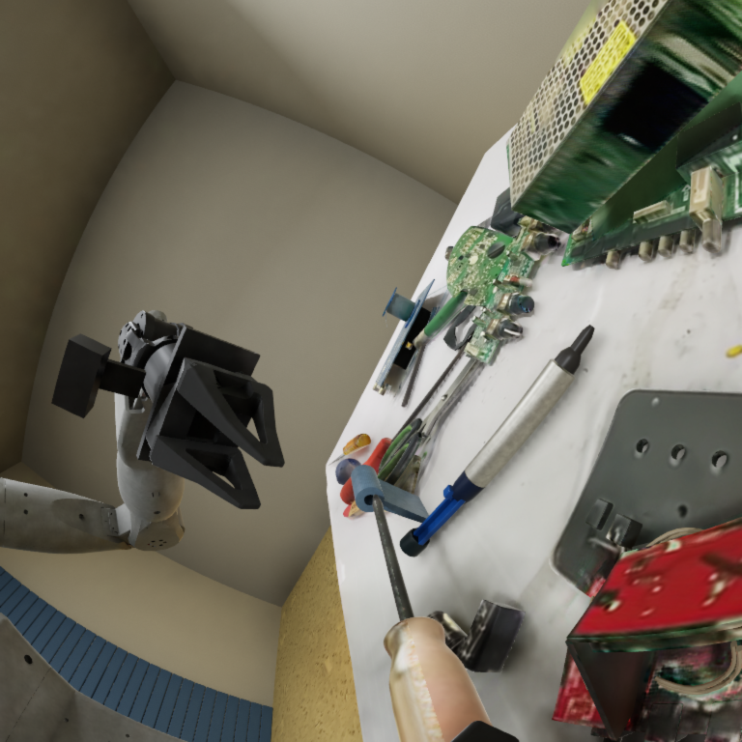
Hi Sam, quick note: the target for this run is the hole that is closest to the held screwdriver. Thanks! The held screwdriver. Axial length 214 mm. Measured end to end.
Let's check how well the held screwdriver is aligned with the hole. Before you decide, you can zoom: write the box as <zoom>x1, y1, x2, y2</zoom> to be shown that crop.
<zoom>310, 440, 410, 540</zoom>
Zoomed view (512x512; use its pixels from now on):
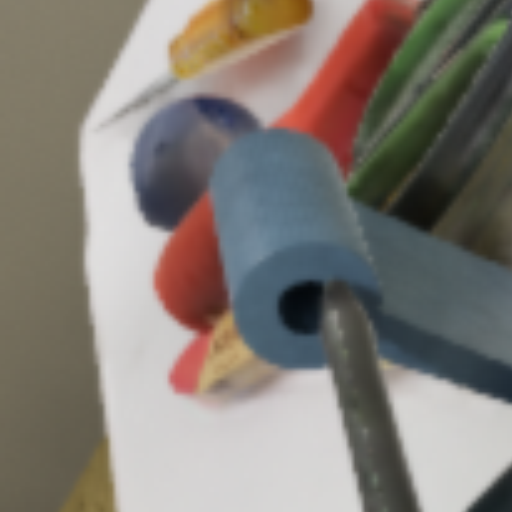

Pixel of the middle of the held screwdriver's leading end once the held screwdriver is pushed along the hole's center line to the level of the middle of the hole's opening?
(335, 287)

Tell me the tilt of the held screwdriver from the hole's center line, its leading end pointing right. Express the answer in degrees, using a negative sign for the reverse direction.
0

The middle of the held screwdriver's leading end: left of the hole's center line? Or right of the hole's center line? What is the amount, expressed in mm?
right, 4.0 mm

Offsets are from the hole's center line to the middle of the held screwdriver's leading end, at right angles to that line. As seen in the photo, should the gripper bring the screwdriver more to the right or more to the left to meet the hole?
It should bring it more to the left.

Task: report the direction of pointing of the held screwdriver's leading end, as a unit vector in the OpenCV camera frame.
[-0.11, -0.12, 0.99]

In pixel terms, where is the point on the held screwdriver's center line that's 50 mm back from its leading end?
(394, 488)

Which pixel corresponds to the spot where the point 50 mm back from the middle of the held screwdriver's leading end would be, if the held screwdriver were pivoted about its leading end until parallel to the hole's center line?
(399, 492)

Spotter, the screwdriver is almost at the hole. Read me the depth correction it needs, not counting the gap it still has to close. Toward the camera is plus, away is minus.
-1.9 mm

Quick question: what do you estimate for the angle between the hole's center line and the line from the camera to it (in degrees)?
29 degrees

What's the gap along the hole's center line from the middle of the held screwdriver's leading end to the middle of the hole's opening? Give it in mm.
0.4 mm

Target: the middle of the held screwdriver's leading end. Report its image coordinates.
(335, 288)

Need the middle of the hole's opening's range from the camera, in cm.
25.4 cm

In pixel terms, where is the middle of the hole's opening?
(308, 307)

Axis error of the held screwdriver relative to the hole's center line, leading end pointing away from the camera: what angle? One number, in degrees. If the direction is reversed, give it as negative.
1

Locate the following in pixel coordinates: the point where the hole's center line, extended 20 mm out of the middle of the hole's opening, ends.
(329, 381)
